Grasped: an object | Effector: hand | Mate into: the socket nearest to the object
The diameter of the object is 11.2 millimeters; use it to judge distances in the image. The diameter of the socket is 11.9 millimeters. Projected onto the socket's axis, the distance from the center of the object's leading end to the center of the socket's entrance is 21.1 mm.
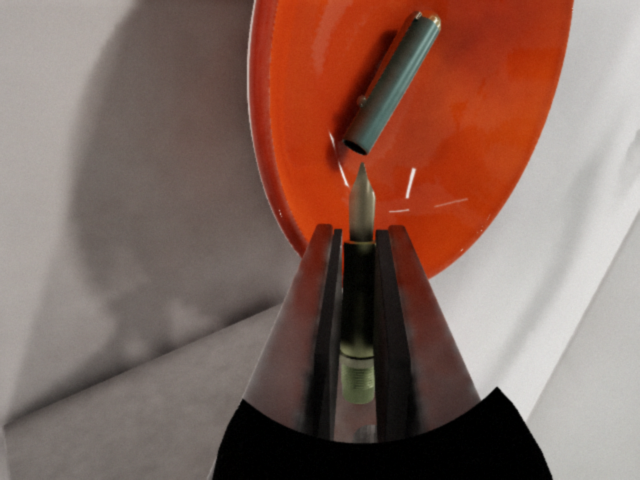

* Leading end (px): (358, 396)
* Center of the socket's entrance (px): (372, 441)
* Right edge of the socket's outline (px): (393, 444)
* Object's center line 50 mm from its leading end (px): (362, 206)
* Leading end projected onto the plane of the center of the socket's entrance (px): (355, 448)
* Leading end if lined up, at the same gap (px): (377, 389)
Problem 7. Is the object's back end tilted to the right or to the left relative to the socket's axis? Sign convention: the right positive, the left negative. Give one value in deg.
-3
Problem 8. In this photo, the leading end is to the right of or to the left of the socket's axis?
Left
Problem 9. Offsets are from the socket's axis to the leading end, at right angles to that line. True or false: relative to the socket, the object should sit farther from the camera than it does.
True
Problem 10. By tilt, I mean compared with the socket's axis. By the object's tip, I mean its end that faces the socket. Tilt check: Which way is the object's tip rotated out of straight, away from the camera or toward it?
The tip is rotated 20° toward the camera.
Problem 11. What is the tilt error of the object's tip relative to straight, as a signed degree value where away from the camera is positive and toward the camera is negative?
-20°
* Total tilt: 20°
